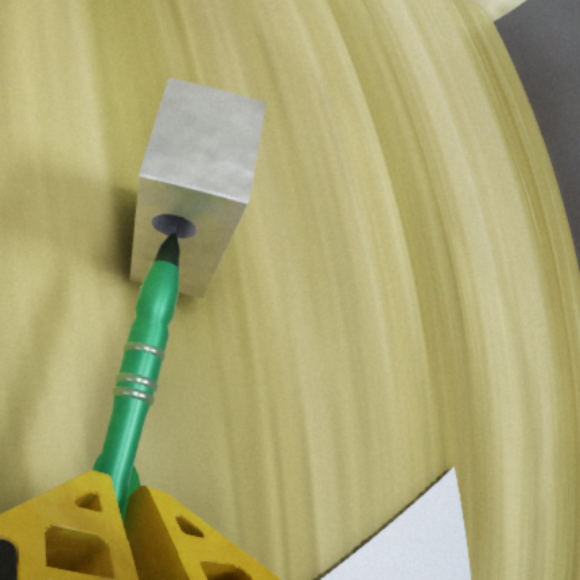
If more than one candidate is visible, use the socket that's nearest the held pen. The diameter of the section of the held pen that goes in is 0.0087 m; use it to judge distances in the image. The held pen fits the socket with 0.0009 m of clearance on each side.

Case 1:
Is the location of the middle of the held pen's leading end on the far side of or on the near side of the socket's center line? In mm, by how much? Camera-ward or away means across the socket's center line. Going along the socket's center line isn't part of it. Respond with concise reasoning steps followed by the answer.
Leading end at (173, 234), socket at (173, 226)
Gap along the axis ≈ 0.1 mm
Pushed straight in, it lands at (173, 234)
Its miss has a component of 7.8 px to the far side
Scale that way ≈ 2.05 px/mm
Offset = 7.8 / 2.05 = 3.8 mm
Final answer: Far side, 3.8 mm
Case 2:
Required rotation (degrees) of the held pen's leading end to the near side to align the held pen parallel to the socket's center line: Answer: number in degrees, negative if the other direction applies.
0
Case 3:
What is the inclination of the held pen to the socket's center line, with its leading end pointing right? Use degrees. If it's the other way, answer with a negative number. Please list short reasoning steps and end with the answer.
Leading end at (173, 234)
50 mm back along its center line: (121, 441)
If it were straight, that would be at (121, 441)
The difference has a component of 0.6 px right
At about 4.73 px/mm, that's 0.6 / 4.73 = 0.1 mm
Its rear end leans asin(0.1 / 50) = 0° that way
Final answer: 0
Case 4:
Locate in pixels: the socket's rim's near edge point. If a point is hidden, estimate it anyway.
(176, 215)
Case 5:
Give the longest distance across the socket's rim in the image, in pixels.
46 px
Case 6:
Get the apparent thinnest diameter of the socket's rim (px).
22 px
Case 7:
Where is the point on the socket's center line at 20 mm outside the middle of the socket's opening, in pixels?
(154, 304)
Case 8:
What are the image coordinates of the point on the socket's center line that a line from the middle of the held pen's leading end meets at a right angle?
(173, 226)
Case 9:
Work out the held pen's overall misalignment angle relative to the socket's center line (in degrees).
0°
